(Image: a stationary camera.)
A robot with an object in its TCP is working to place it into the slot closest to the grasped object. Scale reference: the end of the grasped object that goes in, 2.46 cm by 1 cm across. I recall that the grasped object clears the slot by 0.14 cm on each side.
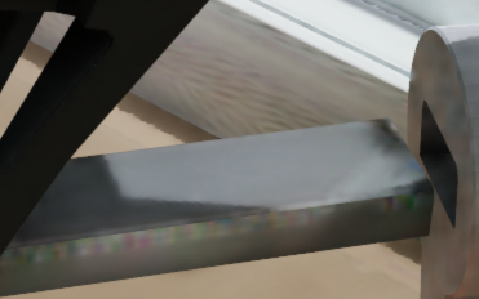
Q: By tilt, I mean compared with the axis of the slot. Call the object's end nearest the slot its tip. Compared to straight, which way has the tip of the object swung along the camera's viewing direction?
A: Away from the camera
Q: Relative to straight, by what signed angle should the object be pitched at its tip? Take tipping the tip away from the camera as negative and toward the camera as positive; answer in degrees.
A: +8.8°
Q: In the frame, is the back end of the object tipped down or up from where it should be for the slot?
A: down
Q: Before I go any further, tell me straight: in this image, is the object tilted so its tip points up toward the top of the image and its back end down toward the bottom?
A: Yes
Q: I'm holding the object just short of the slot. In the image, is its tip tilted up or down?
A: Up
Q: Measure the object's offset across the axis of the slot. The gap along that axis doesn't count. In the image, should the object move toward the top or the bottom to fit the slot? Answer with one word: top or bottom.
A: top
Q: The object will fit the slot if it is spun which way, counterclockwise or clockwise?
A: counterclockwise
